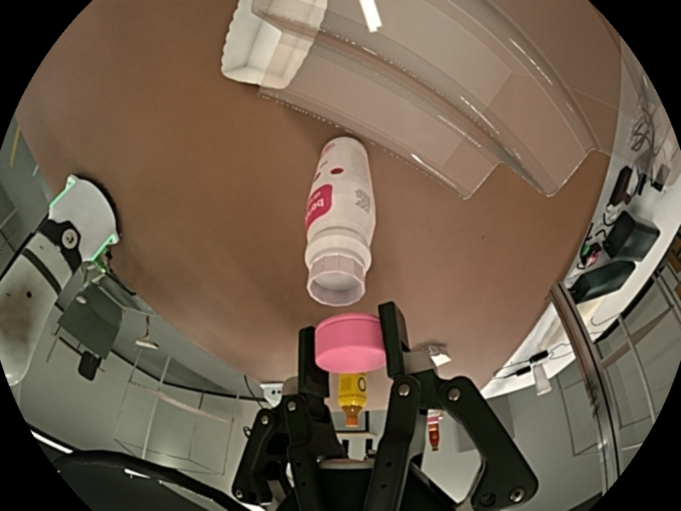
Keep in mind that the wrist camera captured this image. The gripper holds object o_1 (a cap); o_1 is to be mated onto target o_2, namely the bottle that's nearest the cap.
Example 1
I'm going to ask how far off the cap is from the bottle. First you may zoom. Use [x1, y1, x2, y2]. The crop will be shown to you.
[290, 240, 430, 380]
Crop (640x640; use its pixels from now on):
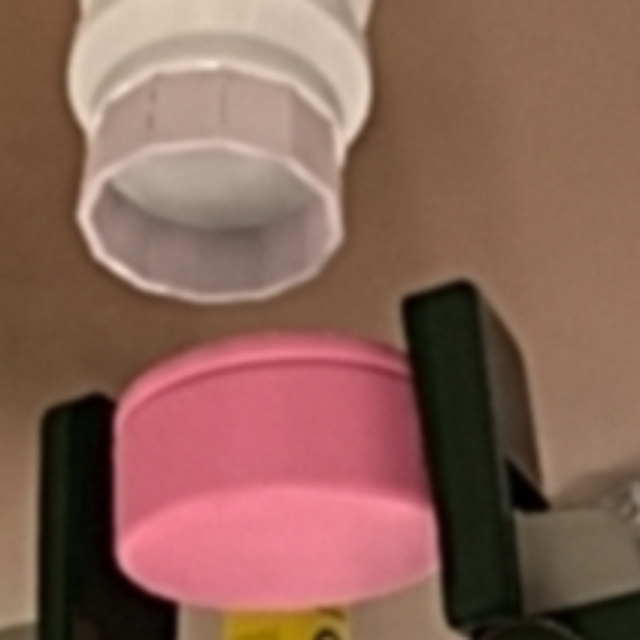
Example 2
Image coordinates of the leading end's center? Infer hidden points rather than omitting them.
(281,413)
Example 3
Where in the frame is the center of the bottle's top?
(210,227)
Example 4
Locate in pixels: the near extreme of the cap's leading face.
(289,326)
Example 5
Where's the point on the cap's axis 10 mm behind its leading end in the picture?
(286,489)
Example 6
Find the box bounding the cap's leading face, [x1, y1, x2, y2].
[115, 326, 444, 481]
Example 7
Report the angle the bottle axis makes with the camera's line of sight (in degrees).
52
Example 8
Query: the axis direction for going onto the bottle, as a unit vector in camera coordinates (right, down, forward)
[0.04, -0.70, 0.72]
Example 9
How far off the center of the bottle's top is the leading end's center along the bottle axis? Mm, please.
23 mm
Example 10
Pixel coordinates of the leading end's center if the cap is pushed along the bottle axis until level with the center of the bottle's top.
(282,260)
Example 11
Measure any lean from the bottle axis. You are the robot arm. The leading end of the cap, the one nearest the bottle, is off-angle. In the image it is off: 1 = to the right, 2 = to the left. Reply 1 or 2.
2
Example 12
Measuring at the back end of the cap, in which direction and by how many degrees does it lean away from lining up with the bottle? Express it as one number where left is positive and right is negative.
-4°
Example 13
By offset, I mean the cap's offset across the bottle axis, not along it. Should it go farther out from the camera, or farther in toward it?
Farther in toward the camera, 7 mm.
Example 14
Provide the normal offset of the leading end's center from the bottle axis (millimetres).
12
